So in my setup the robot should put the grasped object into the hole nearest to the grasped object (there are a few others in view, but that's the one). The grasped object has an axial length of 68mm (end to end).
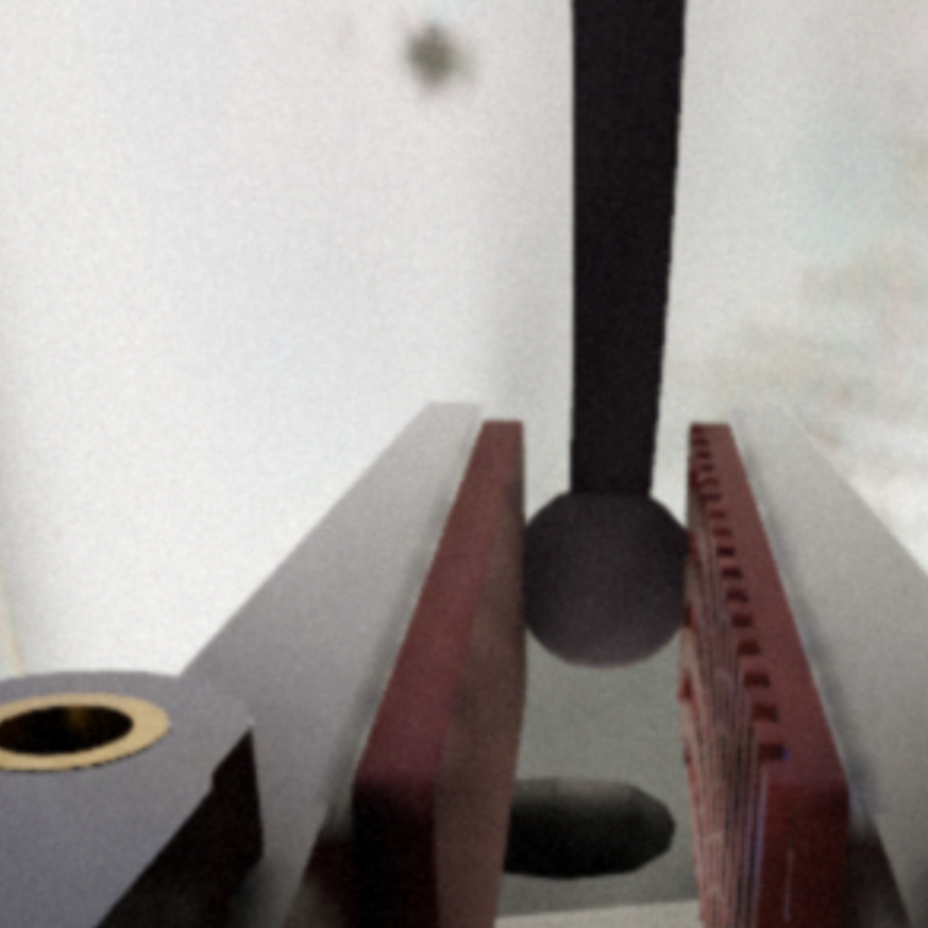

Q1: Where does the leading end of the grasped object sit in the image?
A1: [603, 665]

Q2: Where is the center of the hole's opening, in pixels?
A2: [563, 826]

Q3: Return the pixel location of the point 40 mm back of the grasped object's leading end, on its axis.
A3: [608, 89]

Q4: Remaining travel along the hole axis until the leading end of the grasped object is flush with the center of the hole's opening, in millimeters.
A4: 13.4 mm

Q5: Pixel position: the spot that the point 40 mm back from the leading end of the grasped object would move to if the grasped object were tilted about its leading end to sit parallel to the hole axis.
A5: [605, 98]

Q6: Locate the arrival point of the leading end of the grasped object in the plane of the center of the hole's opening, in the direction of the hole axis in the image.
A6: [603, 805]

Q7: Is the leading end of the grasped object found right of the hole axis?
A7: Yes

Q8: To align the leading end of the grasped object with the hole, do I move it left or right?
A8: Left

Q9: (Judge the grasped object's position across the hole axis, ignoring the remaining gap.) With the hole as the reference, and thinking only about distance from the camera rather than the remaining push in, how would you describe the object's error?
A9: Further from the camera than the target

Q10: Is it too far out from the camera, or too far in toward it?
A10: Too far out from the camera, 3.1 mm.

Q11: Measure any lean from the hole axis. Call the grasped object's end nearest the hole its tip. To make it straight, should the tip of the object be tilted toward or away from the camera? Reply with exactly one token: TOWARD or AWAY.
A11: AWAY

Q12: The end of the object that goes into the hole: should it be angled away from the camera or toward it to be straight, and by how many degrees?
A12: Away from the camera, 5°

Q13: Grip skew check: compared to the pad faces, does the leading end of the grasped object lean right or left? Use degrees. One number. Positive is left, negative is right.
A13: 0
